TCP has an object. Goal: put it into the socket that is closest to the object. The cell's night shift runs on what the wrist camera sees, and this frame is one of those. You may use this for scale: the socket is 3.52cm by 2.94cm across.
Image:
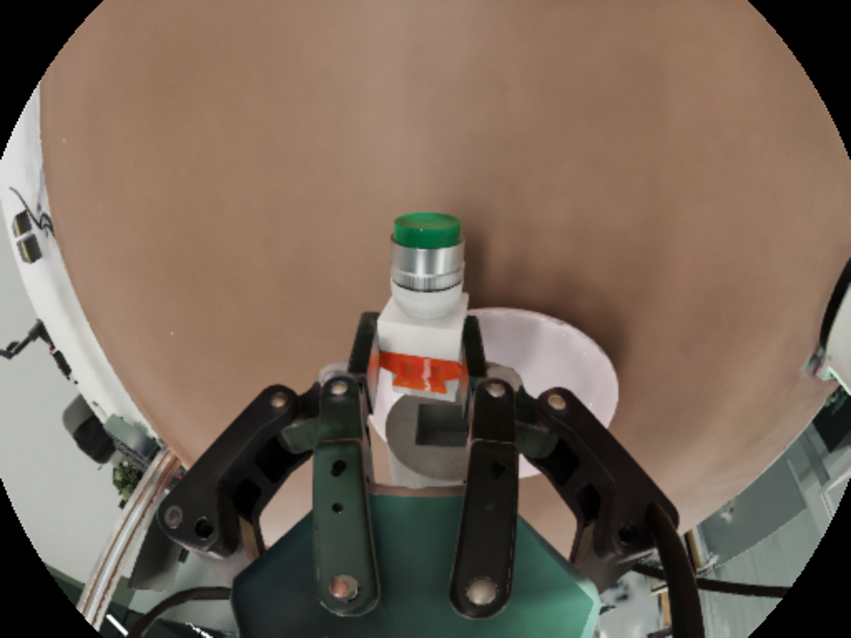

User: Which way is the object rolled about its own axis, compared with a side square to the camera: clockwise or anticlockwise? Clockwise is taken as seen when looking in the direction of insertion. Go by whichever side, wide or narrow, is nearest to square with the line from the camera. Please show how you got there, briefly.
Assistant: Across its leading end, its midline runs from [395, 385] to [456, 394]
Square to the camera, that would run from [394, 389] to [456, 390]
So it's rolled about 11° clockwise
=> Clockwise
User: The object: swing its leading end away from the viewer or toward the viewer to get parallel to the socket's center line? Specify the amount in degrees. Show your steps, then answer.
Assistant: If it were straight, the object would be seen about 44° from end-on
It's seen about 43° from end-on
Its back end leans 44 - 43 = 1° toward the viewer, so its leading end points away from the viewer
=> Toward, 1 deg
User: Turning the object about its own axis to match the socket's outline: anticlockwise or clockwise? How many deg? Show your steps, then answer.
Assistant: Across its leading end, its midline runs from [395, 385] to [456, 394]
Matched to the socket, that would run from [394, 388] to [456, 391]
So it's rolled about 8° clockwise
=> Anticlockwise, 8 deg
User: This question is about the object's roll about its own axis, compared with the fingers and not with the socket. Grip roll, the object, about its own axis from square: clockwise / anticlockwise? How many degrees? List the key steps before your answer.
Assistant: Across its leading end, its midline runs from [395, 385] to [456, 394]
Square in the fingers, that would run from [394, 389] to [456, 389]
So it's rolled about 11° clockwise
=> Clockwise, 11 deg
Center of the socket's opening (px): [448, 424]
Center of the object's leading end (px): [425, 389]
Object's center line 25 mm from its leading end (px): [425, 350]
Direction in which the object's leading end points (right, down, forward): [-0.01, 0.83, 0.56]
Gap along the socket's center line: 28.9 mm
